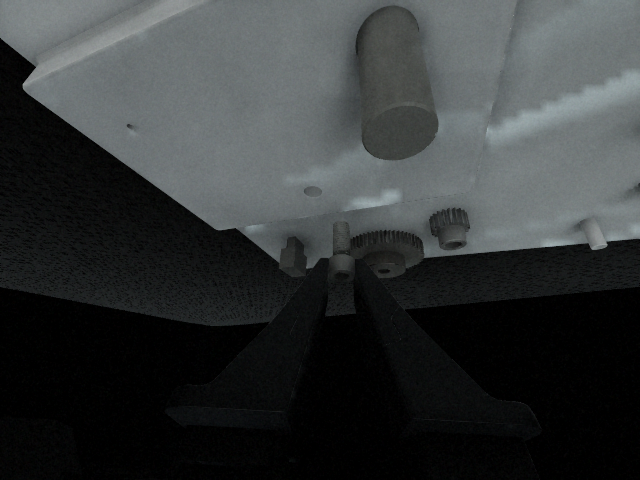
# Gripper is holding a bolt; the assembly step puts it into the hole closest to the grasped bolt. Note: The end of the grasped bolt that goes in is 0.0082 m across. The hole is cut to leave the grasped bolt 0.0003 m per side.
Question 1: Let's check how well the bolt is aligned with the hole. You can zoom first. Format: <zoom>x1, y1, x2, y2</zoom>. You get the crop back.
<zoom>250, 100, 410, 260</zoom>
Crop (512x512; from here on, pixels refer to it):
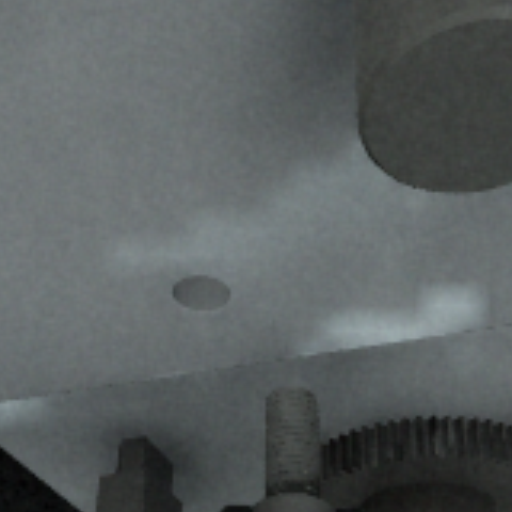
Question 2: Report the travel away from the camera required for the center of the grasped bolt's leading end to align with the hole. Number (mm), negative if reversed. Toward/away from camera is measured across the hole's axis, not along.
-8
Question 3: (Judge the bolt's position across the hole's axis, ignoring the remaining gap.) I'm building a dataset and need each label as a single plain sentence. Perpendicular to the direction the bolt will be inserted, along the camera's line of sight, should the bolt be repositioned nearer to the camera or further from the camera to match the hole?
It should be repositioned nearer to the camera.
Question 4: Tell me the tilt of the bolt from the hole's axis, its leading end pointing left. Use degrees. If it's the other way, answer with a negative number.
0
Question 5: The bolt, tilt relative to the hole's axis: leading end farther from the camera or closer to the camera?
farther
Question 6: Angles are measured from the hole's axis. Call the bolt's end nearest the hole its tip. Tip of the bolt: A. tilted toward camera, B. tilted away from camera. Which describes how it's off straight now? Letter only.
B
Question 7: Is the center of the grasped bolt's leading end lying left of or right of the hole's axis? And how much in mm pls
15 mm right
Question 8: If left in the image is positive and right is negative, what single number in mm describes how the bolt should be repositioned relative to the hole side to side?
+15 mm
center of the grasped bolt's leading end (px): (291, 401)
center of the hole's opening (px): (201, 294)
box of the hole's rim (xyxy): [172, 277, 230, 311]
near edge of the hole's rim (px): (200, 277)
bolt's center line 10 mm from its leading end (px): (292, 455)
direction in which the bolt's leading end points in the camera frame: [0.04, -0.84, 0.55]
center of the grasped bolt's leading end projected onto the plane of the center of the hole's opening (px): (292, 326)
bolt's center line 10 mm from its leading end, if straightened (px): (291, 459)
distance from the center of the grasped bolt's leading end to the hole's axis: 17 mm
